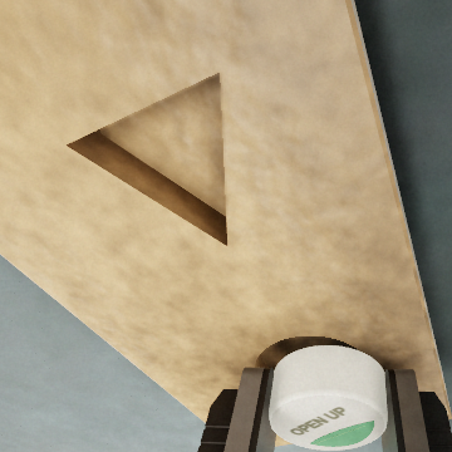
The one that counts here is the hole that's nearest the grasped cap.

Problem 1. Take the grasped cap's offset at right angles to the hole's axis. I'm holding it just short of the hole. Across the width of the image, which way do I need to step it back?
To the left.

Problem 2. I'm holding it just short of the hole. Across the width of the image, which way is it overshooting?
To the right.

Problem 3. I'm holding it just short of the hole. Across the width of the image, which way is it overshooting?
To the right.
